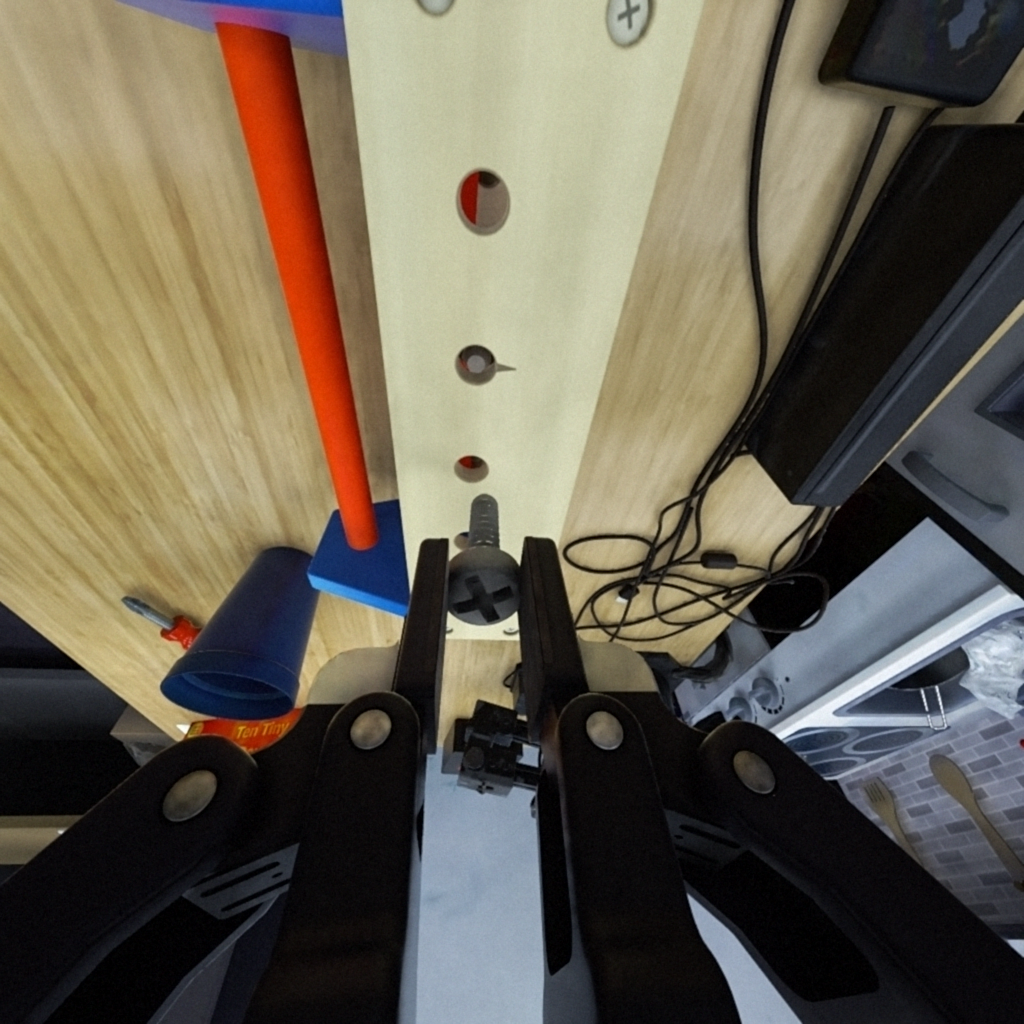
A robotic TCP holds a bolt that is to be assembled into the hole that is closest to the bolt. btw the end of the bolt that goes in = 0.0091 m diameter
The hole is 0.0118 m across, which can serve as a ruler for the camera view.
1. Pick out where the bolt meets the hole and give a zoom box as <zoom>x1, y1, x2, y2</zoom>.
<zoom>380, 410, 540, 570</zoom>
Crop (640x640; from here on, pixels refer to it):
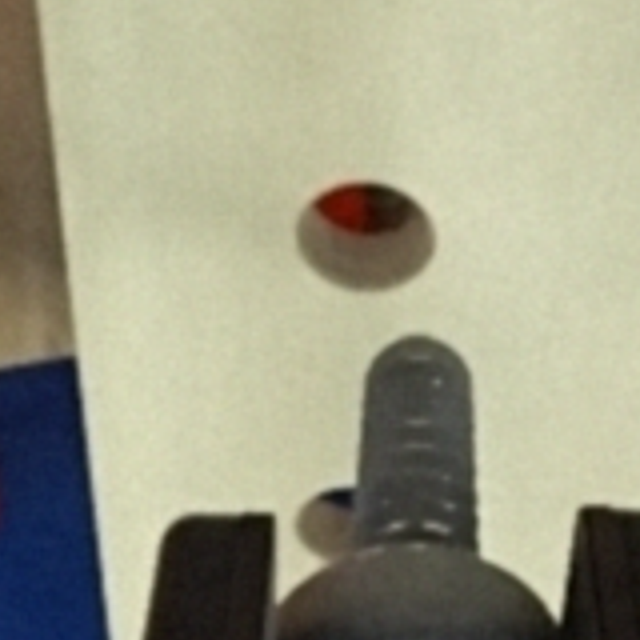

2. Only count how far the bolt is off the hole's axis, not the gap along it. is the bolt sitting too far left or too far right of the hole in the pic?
too far right

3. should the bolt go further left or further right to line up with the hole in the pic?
further left

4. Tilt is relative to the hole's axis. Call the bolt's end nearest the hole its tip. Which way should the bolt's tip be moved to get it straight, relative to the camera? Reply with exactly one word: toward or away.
toward

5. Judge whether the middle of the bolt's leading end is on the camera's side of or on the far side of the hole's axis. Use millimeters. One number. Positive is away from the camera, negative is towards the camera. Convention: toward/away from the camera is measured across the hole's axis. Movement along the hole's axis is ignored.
-1.7

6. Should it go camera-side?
No.
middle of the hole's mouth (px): [366, 238]
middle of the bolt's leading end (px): [419, 360]
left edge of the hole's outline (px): [300, 235]
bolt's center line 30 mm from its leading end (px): [415, 563]
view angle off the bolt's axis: 28 deg
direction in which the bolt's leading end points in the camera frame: [-0.05, -0.49, 0.87]
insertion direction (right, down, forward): [-0.03, -0.69, 0.73]

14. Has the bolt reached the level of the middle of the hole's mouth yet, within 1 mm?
no
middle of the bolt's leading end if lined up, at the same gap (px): [357, 372]
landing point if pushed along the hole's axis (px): [422, 227]
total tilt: 14 deg
